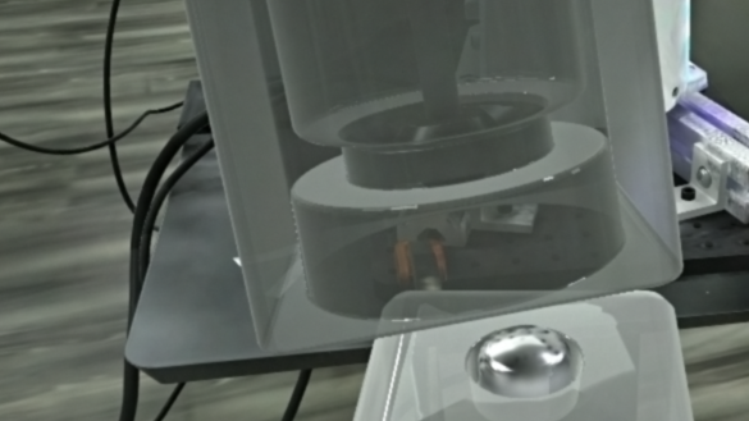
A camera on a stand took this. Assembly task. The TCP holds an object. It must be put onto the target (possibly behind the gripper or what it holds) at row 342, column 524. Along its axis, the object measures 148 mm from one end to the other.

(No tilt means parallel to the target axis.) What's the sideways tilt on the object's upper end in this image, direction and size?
Left, 7°
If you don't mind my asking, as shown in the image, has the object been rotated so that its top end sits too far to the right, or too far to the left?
Its top end sits 7° too far to the left.
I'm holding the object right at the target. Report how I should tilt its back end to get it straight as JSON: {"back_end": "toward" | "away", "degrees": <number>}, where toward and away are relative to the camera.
{"back_end": "toward", "degrees": 12}
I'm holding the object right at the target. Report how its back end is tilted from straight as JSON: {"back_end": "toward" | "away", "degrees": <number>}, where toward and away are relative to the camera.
{"back_end": "away", "degrees": 12}
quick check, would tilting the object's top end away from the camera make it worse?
yes
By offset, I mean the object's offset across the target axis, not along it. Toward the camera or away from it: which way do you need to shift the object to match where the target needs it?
Away
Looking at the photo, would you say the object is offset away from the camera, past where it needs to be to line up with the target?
No
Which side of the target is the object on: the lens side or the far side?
the lens side
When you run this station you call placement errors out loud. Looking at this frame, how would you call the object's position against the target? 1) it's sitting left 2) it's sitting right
1
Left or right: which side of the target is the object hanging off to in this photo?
left
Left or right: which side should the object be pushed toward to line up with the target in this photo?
right
